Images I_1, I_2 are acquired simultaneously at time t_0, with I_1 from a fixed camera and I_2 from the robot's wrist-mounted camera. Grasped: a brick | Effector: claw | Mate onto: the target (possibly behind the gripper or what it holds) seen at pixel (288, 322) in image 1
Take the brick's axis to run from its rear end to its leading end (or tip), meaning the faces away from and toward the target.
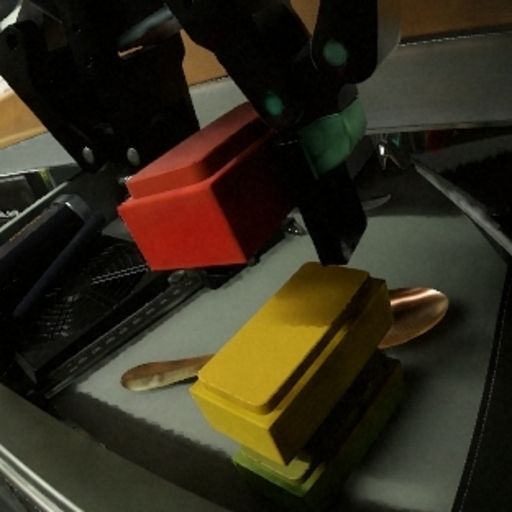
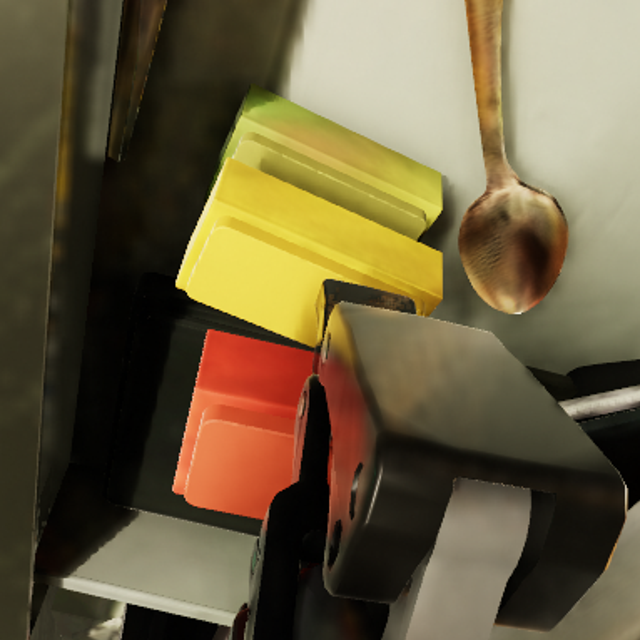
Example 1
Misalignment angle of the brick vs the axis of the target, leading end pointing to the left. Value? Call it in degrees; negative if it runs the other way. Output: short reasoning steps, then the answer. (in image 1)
Leading end at (259, 202)
20 mm back along its center line: (229, 138)
If it were straight, that would be at (235, 137)
The difference has a component of 5.9 px to the left
At about 3.77 px/mm, that's 5.9 / 3.77 = 1.6 mm
Its rear end leans asin(1.6 / 20) = 5° that way, so its leading end points to the right
Answer: -5

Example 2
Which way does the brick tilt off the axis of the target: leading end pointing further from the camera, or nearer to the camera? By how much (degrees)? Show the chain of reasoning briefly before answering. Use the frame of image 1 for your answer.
If it were straight, the brick would be seen about 66° from end-on
It's seen about 72° from end-on
Its rear end leans 72 - 66 = 6° further from the camera, so its leading end points nearer to the camera
Answer: nearer, 6°

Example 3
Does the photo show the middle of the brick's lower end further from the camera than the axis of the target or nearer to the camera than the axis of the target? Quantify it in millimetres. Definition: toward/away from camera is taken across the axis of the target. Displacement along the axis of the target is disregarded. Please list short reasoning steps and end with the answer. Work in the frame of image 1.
Image 1: leading end at (259, 202), target at (288, 322)
Image 2: leading end at (333, 412), target at (304, 305)
Let g be the gap along the axis, d the offset away from image 1's camera, and s the offset to the right in image 1
s ≈ 3.8 mm
In image 1 it looks 33.6 mm out along the axis: 0.78 g + 0.63 d - 0.01 s = 33.6
In image 2 it looks 22.8 mm out along the axis: 0.69 g - 0.37 d + 0.62 s = 22.8
Solving: g = 35.0 mm, d = 10.0 mm
Answer: further, 10.0 mm

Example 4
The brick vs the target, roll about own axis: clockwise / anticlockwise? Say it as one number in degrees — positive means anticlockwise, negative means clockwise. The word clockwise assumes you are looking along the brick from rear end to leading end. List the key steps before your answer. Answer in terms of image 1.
Across its leading end, its midline runs from (217, 210) to (307, 193)
Matched to the target, that would run from (223, 205) to (302, 199)
So it's rolled about 11° anticlockwise
Answer: +11
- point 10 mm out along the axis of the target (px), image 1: (278, 297)
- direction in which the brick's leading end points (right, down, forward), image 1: [0.42, 0.85, 0.32]
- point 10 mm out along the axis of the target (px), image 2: (300, 332)
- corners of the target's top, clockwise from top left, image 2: (216, 221), (431, 313), (379, 375), (181, 296)
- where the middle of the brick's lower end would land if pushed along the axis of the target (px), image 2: (345, 306)
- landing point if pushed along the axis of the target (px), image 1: (293, 299)
